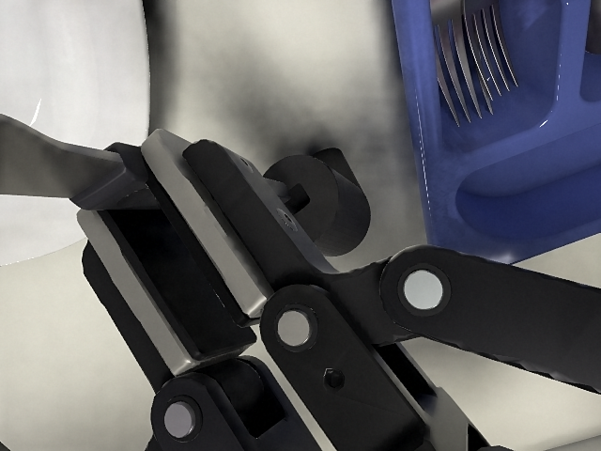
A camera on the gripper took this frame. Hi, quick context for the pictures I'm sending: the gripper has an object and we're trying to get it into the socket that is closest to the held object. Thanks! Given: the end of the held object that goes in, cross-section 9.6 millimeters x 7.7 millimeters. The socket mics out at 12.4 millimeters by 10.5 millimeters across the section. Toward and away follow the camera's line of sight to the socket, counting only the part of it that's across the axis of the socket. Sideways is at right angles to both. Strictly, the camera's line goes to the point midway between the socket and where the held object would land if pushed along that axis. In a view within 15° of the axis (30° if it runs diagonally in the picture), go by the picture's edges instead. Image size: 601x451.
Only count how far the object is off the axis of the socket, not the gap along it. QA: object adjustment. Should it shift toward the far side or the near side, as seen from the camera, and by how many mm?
Near side, 1.6 mm
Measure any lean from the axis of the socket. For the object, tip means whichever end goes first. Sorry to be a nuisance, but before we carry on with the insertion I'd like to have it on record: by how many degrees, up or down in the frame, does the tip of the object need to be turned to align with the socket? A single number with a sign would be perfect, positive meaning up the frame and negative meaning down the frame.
-4.4°
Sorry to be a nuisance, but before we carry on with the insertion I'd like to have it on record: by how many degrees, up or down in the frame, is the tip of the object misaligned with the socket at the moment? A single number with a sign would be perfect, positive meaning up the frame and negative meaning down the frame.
+4.4°
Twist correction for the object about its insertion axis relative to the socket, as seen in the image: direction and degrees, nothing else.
counterclockwise 6.3°
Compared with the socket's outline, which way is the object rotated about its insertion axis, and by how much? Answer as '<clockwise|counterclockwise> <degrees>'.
clockwise 6.3
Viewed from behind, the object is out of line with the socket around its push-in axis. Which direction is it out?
Clockwise
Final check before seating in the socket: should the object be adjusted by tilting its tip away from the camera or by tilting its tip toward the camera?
It should be adjusted by tilting its tip 14.7° toward the camera.
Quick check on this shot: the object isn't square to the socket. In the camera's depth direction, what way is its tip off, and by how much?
Away from the camera, 14.7°
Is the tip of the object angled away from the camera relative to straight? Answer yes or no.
yes
